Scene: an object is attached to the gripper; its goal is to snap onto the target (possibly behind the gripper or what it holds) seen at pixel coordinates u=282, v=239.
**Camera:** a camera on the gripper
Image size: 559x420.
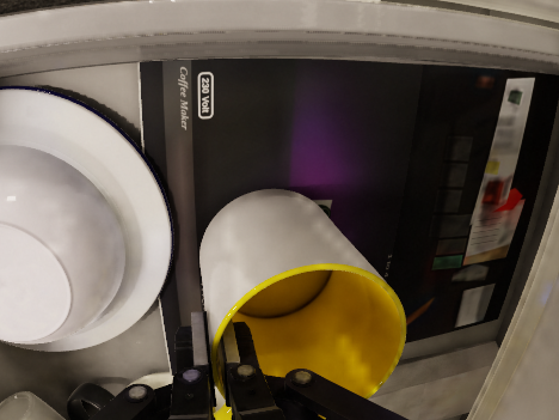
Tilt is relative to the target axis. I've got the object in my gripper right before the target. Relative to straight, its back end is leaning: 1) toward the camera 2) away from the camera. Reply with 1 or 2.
1

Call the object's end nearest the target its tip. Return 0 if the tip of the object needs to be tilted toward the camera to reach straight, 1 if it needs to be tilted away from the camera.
0

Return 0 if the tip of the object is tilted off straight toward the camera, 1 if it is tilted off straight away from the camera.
1

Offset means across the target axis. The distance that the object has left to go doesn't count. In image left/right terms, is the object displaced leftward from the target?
Yes

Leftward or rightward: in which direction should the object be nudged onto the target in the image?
Rightward

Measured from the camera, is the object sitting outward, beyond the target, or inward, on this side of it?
Outward

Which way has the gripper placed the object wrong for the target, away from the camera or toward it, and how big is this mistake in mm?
Away from the camera, 1.6 mm.

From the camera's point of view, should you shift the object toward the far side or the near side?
The near side
